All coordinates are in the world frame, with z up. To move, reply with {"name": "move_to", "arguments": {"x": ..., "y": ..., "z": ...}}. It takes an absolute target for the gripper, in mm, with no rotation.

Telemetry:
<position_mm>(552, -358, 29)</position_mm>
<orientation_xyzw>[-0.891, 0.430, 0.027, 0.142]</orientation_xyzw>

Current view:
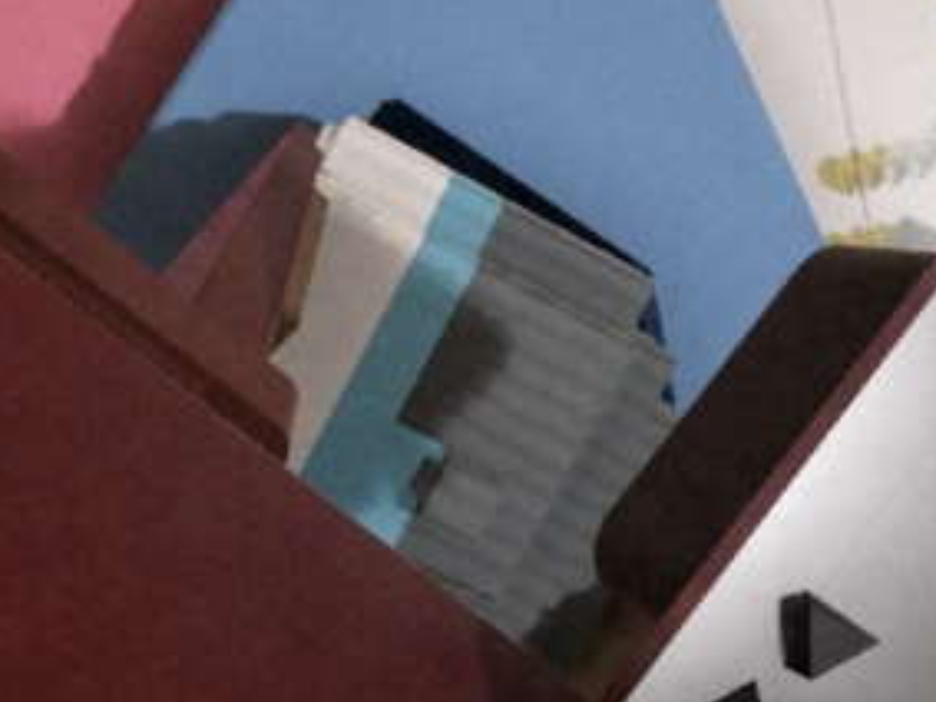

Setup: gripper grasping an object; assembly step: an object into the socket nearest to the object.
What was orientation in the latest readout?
[-0.891, 0.430, 0.027, 0.142]
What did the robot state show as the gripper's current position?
(552, -358, 29)
